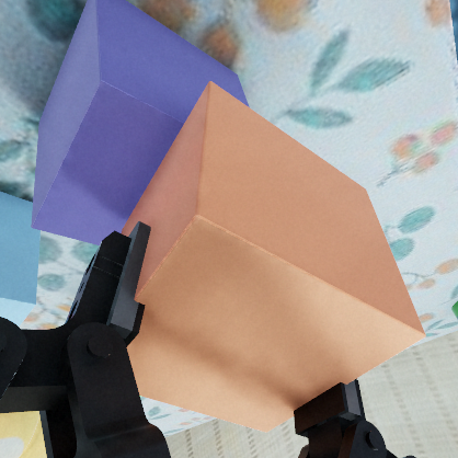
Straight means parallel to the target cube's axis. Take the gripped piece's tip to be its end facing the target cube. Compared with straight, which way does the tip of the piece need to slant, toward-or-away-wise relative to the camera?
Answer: Toward the camera

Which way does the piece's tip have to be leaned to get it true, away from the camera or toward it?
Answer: Toward

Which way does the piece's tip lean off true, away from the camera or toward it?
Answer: Away

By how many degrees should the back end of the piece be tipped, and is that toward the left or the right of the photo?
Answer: 10°, toward the right.

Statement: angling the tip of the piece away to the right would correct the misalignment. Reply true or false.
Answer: false

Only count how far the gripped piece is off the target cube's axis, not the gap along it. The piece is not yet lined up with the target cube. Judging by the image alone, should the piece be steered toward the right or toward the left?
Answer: Toward the left

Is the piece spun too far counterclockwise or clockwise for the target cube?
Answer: Counterclockwise

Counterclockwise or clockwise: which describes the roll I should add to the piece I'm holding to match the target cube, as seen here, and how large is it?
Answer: Clockwise, 3°.

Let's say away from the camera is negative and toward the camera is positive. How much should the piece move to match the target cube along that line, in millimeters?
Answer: +2.5 mm
